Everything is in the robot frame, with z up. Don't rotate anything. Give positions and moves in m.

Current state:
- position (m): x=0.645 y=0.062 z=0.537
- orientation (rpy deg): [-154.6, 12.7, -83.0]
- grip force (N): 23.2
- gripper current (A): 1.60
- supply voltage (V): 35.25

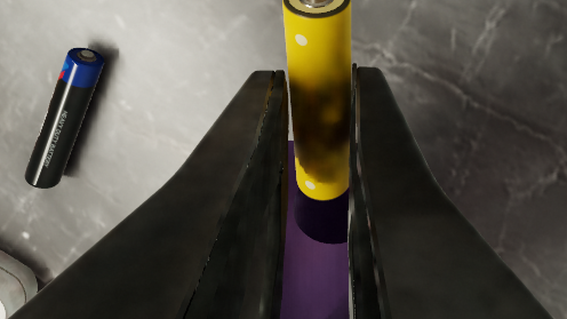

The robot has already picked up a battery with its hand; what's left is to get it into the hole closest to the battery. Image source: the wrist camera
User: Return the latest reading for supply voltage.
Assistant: 35.25 V
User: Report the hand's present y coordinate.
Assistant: 0.062
